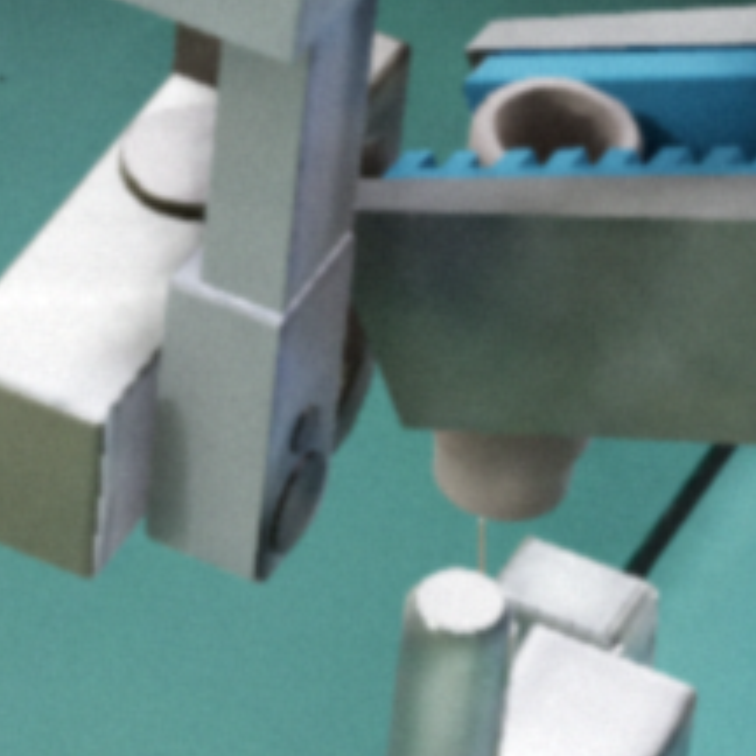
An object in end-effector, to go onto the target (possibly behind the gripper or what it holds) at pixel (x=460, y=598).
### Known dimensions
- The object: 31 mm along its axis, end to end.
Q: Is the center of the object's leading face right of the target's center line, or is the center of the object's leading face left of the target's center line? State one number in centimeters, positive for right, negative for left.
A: 0.16
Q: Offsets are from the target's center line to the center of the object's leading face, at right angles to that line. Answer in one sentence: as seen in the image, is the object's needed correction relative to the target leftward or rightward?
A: Its needed correction is leftward.
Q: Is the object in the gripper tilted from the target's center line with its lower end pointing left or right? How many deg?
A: 1° left
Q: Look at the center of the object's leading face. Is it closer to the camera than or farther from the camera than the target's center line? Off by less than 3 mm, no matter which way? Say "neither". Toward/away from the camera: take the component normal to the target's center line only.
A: neither
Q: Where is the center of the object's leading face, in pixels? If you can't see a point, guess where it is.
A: [501, 472]
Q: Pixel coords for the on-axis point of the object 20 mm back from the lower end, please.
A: [538, 251]
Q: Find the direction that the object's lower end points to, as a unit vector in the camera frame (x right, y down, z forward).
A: [-0.09, 0.70, 0.71]
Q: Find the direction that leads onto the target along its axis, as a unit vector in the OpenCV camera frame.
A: [-0.07, 0.72, 0.69]
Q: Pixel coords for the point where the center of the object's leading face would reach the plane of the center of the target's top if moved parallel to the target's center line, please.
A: [483, 609]
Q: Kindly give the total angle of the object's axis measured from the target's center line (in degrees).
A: 2
